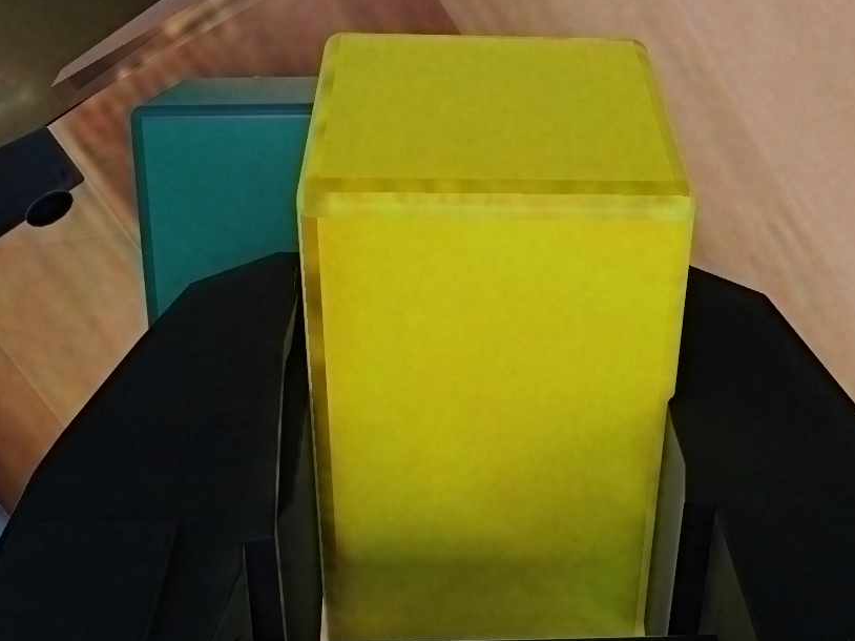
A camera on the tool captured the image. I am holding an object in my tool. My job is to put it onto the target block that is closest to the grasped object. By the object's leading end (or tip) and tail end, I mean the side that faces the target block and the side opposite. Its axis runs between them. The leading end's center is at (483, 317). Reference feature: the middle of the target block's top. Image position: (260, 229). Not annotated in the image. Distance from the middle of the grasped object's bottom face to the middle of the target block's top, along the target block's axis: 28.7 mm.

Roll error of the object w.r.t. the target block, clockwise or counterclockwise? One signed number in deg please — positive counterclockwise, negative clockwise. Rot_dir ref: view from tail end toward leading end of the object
-1.0
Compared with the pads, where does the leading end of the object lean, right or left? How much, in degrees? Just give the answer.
0.0°
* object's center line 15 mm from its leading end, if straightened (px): (485, 367)
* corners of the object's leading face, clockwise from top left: (325, 26), (649, 32), (605, 541), (351, 546)
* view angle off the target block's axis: 16.0°
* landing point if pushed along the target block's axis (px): (482, 247)
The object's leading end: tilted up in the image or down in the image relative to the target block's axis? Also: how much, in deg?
17.3° up
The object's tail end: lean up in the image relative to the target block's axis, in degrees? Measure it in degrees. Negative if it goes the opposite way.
-17.3
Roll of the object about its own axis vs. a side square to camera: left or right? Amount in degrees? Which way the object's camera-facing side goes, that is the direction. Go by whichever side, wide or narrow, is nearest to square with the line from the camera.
2.4° right
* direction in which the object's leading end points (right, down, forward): [-0.07, -0.52, 0.85]
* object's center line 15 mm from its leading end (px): (486, 412)
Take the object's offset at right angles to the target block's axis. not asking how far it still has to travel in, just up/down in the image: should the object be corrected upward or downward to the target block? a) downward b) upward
b
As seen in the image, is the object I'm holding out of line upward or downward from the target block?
downward
